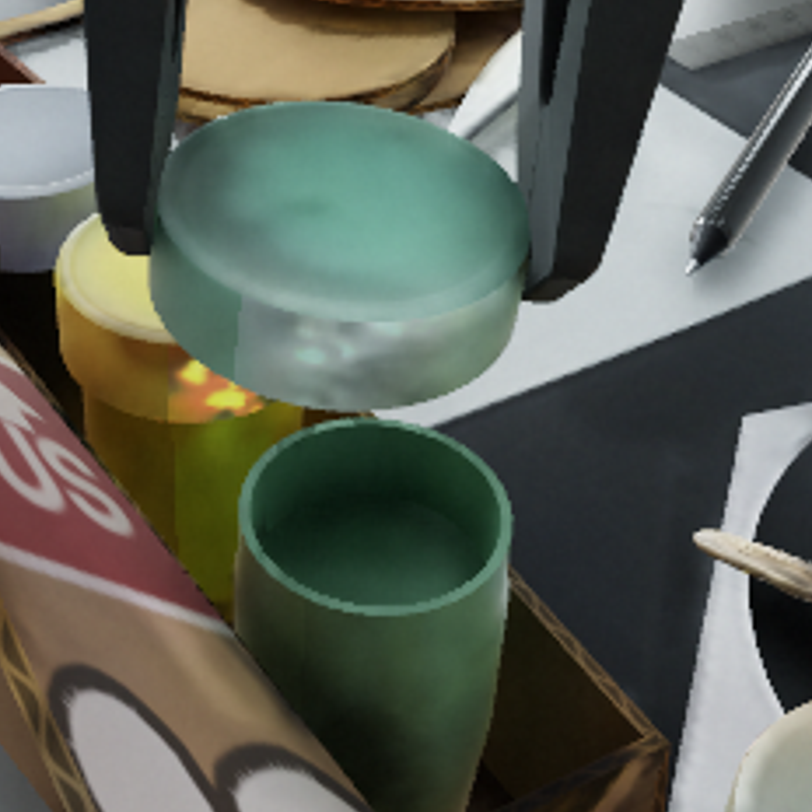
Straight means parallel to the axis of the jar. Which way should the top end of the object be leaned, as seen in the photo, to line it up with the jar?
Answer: Left
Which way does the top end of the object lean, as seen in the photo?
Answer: Right
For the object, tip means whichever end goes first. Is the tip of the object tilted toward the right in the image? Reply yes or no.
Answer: no
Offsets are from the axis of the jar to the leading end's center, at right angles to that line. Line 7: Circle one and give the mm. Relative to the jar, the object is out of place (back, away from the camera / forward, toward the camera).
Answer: Forward, toward the camera, 0.9 mm
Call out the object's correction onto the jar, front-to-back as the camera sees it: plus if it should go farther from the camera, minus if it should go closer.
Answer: +0.9 mm
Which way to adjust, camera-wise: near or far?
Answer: Far.
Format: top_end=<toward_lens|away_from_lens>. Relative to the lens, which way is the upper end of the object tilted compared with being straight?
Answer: top_end=toward_lens
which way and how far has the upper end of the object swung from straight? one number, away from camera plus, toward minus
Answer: -1.7°
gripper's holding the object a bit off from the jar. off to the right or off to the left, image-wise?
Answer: to the left
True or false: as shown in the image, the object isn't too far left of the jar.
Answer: False
